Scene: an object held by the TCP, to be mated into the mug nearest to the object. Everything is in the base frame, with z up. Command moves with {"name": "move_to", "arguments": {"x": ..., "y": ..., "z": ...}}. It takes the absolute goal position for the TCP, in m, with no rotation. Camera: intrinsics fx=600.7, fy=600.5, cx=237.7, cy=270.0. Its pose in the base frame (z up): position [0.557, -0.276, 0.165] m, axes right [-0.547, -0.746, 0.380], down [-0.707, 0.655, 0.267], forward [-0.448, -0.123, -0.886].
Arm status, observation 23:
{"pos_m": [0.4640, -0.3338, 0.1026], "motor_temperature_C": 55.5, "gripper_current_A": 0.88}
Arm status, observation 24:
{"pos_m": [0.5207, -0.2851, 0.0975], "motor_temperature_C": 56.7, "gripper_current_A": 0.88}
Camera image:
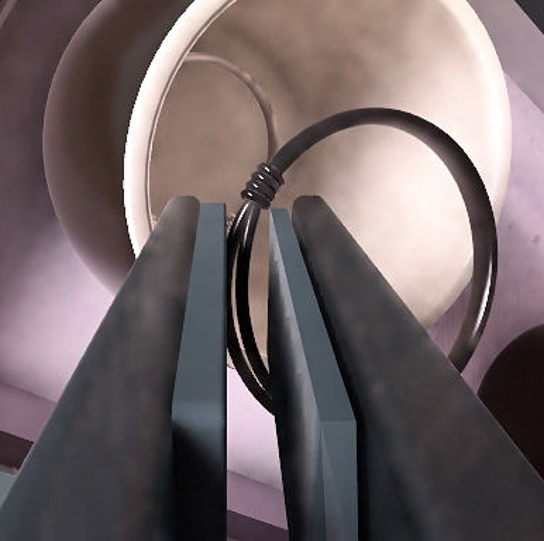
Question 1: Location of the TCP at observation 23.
[0.4640, -0.3338, 0.1026]
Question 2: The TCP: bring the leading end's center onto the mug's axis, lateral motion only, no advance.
{"name": "move_to", "arguments": {"x": 0.5259, "y": -0.2970, "z": 0.0975}}
